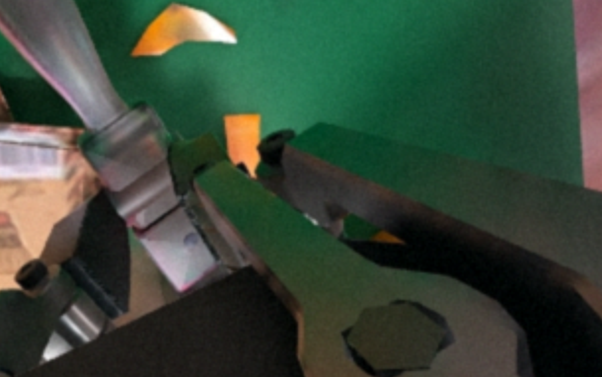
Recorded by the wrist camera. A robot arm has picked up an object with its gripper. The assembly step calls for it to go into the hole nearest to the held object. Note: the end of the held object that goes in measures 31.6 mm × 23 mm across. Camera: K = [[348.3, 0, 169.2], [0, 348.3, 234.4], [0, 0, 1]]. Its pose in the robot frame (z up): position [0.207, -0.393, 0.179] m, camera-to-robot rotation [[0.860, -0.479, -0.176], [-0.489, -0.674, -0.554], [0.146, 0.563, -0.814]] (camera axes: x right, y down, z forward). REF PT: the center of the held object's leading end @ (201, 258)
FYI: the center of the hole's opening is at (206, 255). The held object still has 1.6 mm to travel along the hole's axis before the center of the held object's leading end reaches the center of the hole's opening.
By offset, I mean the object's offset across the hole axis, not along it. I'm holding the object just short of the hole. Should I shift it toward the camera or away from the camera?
I should shift it away from the camera.
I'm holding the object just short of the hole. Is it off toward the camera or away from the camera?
It's off toward the camera.
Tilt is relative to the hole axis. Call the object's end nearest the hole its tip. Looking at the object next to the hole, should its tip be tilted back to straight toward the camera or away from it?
Its tip should be tilted back away from the camera.
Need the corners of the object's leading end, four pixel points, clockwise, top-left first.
(163, 267), (220, 226), (245, 249), (180, 295)
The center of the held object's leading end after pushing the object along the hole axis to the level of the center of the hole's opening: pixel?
(203, 261)
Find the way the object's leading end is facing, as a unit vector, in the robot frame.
[0.00, -1.00, 0.06]
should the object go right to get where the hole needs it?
yes
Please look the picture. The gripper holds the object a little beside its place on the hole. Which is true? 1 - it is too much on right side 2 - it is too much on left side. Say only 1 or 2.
2
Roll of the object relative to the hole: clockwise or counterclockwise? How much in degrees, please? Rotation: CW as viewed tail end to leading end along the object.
counterclockwise, 12°
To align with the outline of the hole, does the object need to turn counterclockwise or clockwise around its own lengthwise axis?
clockwise
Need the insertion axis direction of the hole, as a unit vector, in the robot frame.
[0.00, -1.00, 0.00]
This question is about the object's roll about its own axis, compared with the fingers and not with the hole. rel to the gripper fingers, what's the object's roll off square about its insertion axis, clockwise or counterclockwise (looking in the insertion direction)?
counterclockwise
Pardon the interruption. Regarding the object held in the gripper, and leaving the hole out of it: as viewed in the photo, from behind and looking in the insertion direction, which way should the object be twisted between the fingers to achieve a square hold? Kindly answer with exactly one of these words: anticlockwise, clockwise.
clockwise
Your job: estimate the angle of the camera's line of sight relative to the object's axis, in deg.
53°
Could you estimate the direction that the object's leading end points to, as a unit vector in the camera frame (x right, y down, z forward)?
[0.50, 0.71, 0.50]
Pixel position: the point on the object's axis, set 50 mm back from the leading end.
(136, 161)
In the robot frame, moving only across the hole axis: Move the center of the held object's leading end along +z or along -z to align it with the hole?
-z
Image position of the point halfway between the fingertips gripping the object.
(145, 167)
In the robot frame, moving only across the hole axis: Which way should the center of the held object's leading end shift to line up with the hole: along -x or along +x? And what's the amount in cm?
+x, 0.2 cm
